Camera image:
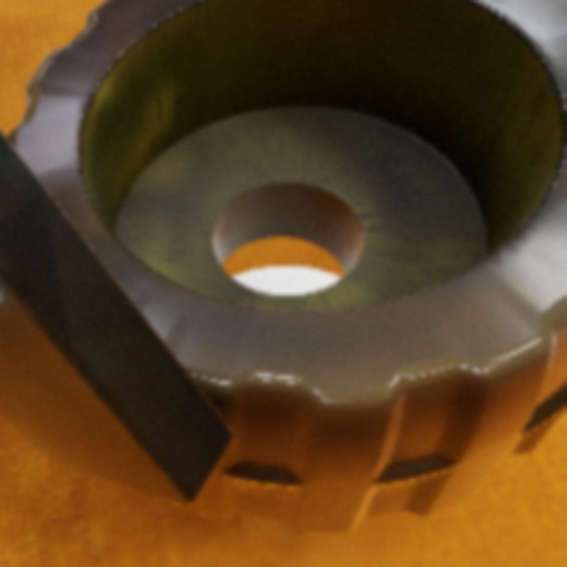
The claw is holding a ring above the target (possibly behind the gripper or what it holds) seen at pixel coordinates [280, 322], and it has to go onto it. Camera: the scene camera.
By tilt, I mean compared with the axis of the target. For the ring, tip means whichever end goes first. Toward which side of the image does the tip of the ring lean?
Left
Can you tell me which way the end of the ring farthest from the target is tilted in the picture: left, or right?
Right
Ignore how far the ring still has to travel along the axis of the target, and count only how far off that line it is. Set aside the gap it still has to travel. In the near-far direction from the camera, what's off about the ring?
It's too near the camera.
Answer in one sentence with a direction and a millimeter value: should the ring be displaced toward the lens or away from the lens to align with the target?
It should be displaced 6.6 mm away from the lens.
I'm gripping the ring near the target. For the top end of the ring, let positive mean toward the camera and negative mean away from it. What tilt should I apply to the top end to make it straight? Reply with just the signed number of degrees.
-3.1
